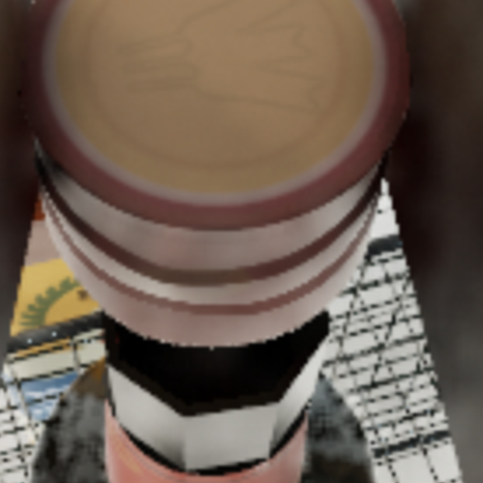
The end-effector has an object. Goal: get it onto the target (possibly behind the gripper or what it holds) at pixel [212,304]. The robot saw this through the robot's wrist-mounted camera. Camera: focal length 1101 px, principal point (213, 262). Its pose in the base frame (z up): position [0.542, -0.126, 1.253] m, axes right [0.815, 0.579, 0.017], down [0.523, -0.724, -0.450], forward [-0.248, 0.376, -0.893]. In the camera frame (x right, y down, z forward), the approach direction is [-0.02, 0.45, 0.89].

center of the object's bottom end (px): (211, 204)
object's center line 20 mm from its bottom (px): (213, 85)
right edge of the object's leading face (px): (371, 209)
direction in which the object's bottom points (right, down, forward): [-0.01, 0.44, 0.90]
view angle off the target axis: 25°
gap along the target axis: 0.018 m
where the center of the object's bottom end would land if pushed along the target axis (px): (208, 284)
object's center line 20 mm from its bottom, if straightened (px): (214, 83)
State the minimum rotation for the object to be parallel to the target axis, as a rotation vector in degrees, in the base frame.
[-1, 0, 0]
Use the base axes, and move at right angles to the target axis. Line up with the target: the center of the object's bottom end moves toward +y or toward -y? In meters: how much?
-y, 0.002 m
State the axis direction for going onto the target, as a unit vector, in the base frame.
[0.00, 0.00, -1.00]
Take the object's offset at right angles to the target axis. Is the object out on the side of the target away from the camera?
Yes
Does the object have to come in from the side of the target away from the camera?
Yes
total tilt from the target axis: 1°
